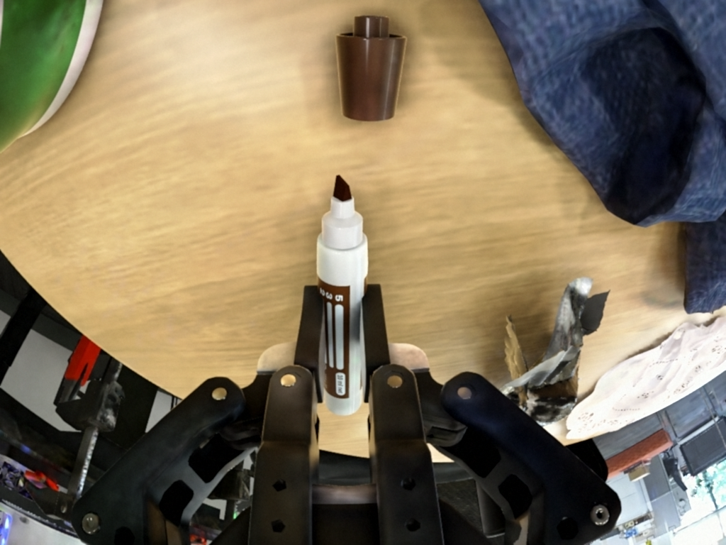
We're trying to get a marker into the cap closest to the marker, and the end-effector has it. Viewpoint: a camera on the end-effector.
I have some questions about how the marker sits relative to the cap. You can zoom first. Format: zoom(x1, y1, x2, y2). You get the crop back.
zoom(240, 100, 430, 290)
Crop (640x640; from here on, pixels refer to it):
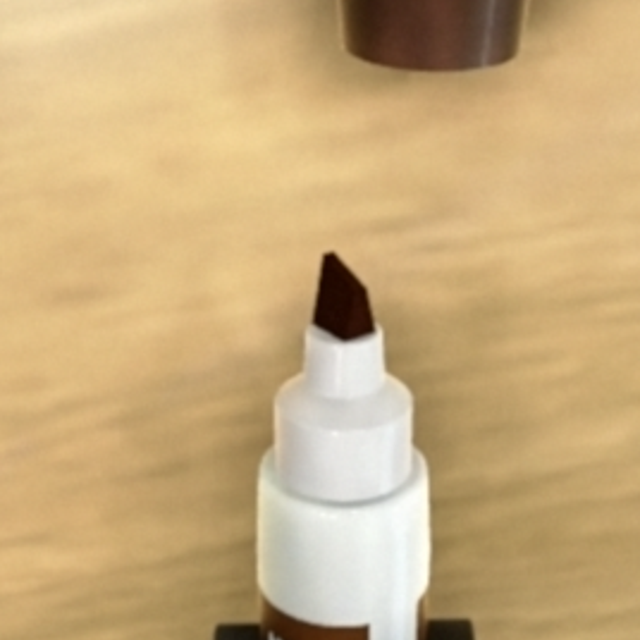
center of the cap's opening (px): x=431, y=45
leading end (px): x=341, y=258
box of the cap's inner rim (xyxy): [348, 23, 512, 70]
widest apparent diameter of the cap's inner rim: 164 px
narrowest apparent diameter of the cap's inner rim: 46 px
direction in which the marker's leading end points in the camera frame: [0.04, -0.80, -0.60]
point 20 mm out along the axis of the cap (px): x=423, y=249
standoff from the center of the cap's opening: 16.5 mm
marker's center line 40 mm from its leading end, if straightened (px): x=344, y=598
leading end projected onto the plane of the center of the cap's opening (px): x=340, y=76
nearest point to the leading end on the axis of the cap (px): x=425, y=215

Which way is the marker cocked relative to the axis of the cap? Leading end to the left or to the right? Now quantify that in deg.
right, 1°

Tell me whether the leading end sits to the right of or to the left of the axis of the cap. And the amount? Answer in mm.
left, 7.4 mm

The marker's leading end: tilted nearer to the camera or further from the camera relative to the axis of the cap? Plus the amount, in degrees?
further, 6°

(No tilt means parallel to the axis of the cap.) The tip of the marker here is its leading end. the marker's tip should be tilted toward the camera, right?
yes

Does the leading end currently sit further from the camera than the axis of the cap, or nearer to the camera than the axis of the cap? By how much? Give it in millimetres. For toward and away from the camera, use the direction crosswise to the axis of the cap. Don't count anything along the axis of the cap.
nearer, 8.9 mm

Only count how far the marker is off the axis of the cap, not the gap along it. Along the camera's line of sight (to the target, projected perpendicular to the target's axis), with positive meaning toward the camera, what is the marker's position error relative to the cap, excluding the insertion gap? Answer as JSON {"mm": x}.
{"mm": 8.9}
